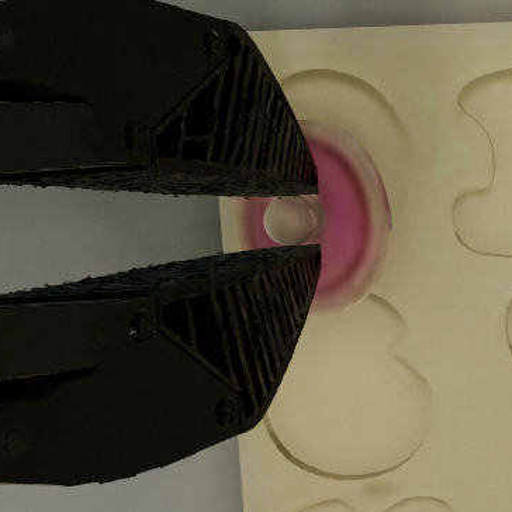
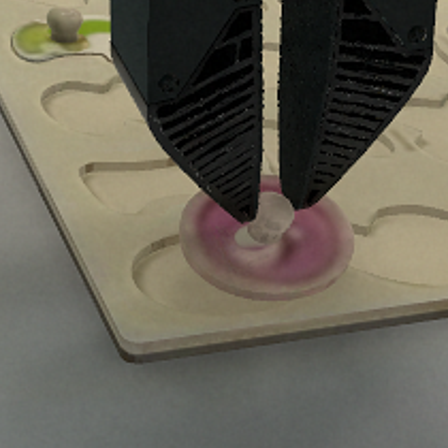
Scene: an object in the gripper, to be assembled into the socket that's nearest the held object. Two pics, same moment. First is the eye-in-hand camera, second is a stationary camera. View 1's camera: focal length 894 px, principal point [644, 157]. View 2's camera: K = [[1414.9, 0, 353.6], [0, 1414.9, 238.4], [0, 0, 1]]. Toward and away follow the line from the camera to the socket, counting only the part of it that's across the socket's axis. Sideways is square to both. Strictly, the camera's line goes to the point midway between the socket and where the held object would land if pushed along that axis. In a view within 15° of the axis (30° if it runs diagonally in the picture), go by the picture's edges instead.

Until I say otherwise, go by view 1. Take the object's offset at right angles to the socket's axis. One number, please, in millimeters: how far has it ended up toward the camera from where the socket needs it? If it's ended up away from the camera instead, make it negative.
-4.5 mm
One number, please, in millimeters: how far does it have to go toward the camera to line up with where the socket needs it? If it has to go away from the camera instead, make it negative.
+4.5 mm
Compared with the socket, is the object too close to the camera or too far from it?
Too far
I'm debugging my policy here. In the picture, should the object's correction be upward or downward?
Upward
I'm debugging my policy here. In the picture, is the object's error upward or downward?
Downward
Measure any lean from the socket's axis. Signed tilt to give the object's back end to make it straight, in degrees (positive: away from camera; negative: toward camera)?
-18.0°
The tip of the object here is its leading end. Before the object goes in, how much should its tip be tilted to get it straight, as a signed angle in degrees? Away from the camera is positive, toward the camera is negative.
+18.0°
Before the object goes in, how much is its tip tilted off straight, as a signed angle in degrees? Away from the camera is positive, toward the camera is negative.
-18.0°
